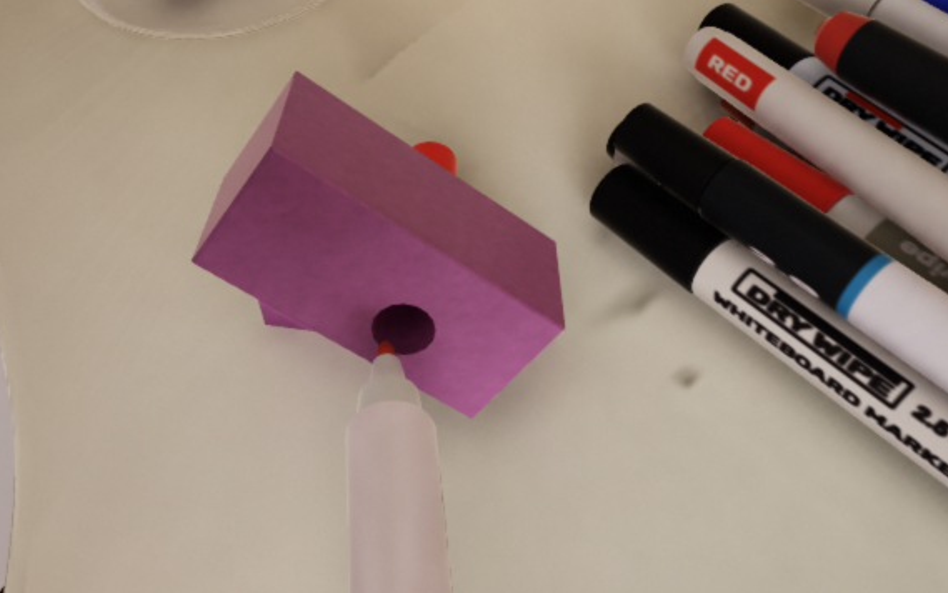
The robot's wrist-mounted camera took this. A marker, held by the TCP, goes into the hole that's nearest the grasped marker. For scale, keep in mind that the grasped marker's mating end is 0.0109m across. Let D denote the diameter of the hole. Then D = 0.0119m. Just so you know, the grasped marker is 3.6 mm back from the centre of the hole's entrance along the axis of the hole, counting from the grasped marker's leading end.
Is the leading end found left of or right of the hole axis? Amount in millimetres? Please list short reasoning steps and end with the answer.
Leading end at (385, 342), hole at (403, 329)
Gap along the axis ≈ 3.6 mm
Pushed straight in, it lands at (386, 330)
Its miss has a component of 16.5 px left
Scale that way ≈ 5.35 px/mm
Offset = 16.5 / 5.35 = 3.1 mm
So: 3.1 mm left

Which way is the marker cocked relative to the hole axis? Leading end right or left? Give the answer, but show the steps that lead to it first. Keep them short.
Leading end at (385, 342)
50 mm back along its center line: (398, 559)
If it were straight, that would be at (361, 555)
The difference has a component of 37.3 px right
At about 6.83 px/mm, that's 37.3 / 6.83 = 5.5 mm
Its back end leans asin(5.5 / 50) = 6° that way, so its leading end points left
So: Left

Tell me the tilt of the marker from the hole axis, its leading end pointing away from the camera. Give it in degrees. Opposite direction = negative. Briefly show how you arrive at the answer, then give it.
Leading end at (385, 342)
50 mm back along its center line: (398, 559)
If it were straight, that would be at (361, 555)
The difference has a component of 2.6 px away from the camera
At about 4.43 px/mm, that's 2.6 / 4.43 = 0.6 mm
Its back end leans asin(0.6 / 50) = 1° that way, so its leading end points toward the camera
So: -1
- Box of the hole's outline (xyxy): [371, 304, 435, 354]
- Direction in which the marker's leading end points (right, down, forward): [-0.09, -0.64, 0.76]
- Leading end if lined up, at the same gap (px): (402, 341)
